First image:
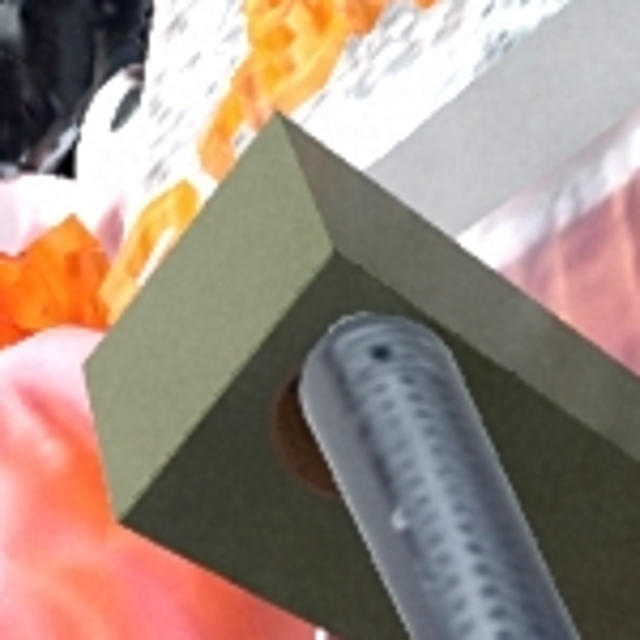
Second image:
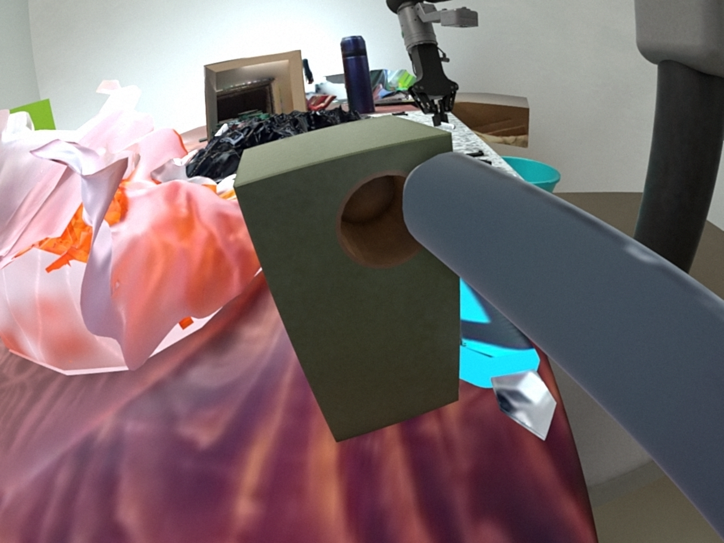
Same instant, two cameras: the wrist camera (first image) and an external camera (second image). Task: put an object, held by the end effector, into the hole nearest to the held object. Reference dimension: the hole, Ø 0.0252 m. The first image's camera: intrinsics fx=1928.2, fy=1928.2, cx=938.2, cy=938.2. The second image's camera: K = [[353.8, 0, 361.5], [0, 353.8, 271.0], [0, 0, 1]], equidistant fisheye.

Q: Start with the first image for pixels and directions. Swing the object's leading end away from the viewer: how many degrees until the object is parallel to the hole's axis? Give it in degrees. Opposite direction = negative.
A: -1.1
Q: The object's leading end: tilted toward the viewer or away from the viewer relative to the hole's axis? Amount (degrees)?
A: 1.1° away
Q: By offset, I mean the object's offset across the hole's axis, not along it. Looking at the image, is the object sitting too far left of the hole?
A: No
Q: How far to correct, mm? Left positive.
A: 4.7 mm
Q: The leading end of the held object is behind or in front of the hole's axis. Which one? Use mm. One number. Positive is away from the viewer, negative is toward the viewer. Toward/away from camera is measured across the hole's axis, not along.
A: -12.5
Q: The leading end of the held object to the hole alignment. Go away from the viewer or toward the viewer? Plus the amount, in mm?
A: 12.5 mm away
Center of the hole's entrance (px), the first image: (360,424)
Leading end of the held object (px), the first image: (367,356)
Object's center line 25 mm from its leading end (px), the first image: (401,440)
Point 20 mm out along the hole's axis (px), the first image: (386,494)
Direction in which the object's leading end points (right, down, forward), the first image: [-0.38, -0.67, 0.64]
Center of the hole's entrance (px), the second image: (388,222)
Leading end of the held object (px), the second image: (429,189)
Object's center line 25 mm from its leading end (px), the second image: (484,225)
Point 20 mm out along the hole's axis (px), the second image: (418,256)
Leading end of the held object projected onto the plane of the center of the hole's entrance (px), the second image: (423,185)
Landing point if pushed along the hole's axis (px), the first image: (362,345)
